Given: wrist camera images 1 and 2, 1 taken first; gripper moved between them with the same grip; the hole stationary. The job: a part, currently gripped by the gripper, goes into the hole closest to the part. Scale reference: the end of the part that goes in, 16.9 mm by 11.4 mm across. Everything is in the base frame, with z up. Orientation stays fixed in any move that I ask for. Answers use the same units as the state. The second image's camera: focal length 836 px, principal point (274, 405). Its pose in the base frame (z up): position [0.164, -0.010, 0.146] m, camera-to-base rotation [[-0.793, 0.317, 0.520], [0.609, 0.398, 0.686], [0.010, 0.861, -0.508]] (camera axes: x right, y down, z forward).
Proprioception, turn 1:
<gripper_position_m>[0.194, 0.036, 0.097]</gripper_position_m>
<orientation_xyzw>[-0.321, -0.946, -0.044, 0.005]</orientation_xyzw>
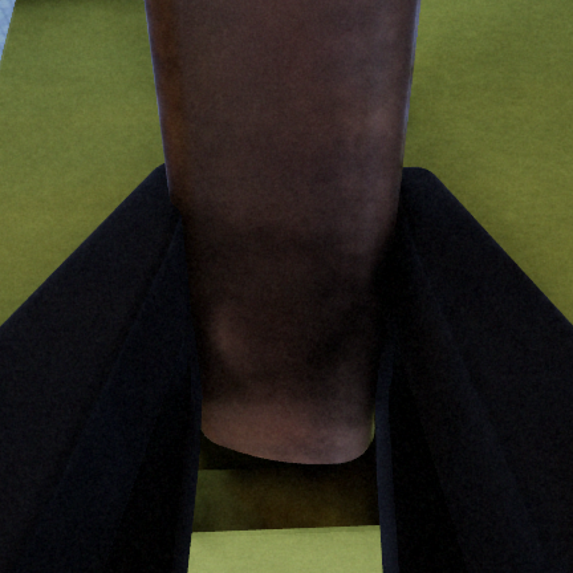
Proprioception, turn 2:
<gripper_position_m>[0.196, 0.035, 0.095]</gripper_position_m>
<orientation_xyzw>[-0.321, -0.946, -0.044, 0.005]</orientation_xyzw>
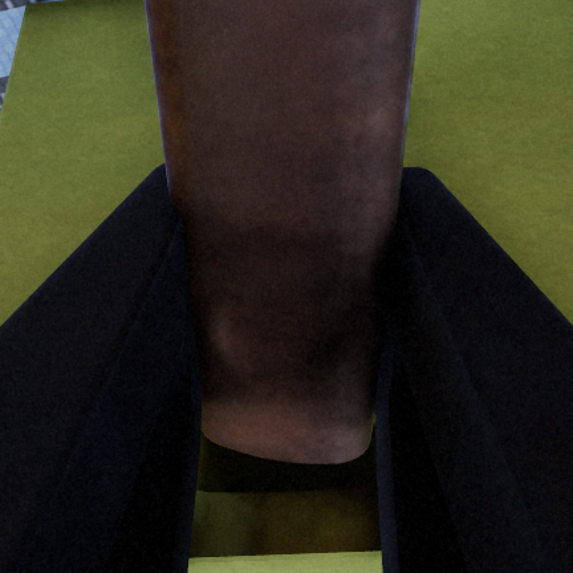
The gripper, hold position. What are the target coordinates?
[0.196, 0.035, 0.095]
